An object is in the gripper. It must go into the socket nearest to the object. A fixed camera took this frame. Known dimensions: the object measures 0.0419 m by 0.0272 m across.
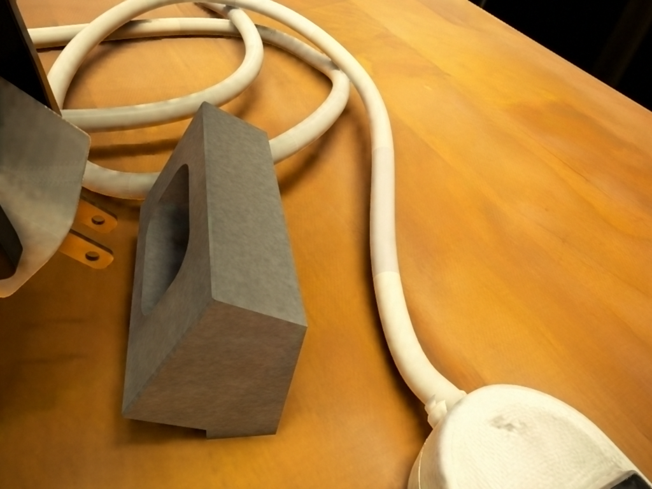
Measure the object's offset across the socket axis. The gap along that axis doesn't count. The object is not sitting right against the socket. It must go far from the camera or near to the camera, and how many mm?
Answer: Far from the camera, by 5 mm.
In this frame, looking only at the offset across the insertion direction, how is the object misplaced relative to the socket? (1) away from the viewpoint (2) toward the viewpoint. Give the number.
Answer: 2
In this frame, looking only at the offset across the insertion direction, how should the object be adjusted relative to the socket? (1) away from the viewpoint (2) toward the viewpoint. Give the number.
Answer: 1
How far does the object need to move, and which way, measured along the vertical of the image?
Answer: 6 mm toward the top
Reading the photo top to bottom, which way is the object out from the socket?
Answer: Toward the bottom
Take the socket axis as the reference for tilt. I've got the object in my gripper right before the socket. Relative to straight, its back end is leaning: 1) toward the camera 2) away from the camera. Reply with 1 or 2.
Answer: 1
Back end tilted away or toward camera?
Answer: toward
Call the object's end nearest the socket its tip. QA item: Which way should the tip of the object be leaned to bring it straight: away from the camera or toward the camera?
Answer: The tip should be leaned 10° toward the camera.
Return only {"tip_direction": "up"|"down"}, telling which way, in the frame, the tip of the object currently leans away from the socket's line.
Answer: {"tip_direction": "down"}
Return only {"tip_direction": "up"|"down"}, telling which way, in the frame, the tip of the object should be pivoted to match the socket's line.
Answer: {"tip_direction": "up"}
